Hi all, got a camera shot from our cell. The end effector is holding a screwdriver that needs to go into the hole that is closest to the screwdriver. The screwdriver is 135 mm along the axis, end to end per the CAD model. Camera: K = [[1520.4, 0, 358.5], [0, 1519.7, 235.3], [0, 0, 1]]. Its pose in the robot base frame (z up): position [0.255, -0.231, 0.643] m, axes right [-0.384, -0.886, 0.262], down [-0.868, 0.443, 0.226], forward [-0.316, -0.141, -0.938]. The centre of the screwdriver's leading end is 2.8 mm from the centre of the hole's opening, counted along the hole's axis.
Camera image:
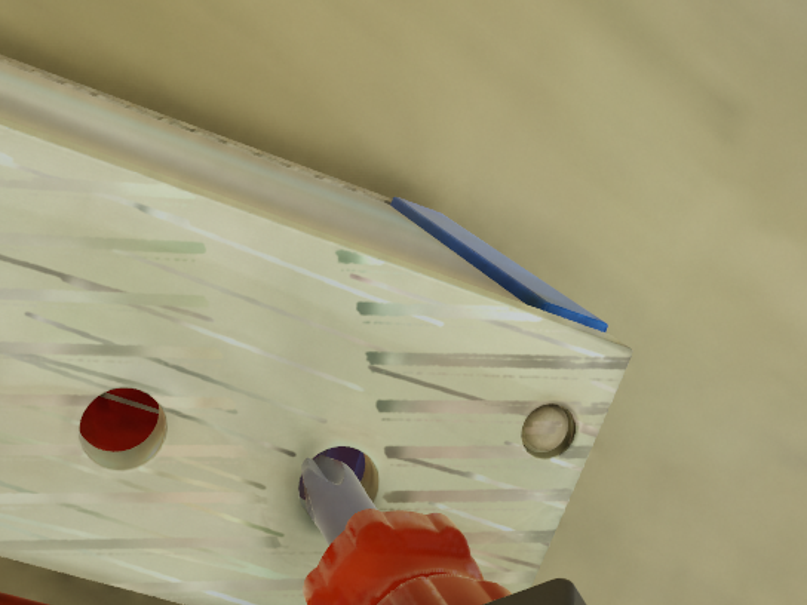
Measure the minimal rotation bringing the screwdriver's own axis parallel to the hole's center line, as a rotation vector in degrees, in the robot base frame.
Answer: [0, -4, 0]
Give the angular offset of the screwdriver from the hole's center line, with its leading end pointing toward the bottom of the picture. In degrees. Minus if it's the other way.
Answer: 4
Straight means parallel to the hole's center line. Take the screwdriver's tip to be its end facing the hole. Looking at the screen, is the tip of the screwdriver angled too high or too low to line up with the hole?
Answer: Too low
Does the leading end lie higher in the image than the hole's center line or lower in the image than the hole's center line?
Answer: Higher
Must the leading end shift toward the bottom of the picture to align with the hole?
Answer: Yes
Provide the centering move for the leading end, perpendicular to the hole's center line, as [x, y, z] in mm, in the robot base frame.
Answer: [-6.8, -2.6, 0.0]
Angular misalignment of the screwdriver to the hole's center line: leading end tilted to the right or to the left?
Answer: Right
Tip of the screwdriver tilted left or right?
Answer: Right
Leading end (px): (314, 467)
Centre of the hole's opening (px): (338, 485)
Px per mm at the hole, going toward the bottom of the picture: 5.2
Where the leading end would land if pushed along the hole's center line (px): (311, 461)
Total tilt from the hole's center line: 4°
